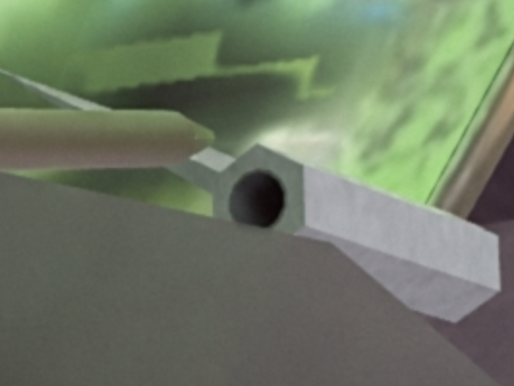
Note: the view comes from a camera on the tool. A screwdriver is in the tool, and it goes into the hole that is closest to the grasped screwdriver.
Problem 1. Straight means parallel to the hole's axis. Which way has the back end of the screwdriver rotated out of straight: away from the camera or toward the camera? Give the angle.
Toward the camera, 11.7°
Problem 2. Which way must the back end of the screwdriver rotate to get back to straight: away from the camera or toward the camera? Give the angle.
Away from the camera, 11.7°
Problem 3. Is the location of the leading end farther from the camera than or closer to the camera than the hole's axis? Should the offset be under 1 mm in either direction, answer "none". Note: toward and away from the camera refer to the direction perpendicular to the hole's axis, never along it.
Farther
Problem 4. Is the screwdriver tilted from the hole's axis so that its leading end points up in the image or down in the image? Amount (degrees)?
9.2 degrees up
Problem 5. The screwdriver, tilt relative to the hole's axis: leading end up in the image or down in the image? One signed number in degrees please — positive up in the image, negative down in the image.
+9.2
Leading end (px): (207, 138)
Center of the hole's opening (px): (257, 201)
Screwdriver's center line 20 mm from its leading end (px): (122, 139)
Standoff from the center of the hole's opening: 11 mm
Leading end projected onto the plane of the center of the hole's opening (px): (261, 158)
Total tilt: 14.8 degrees
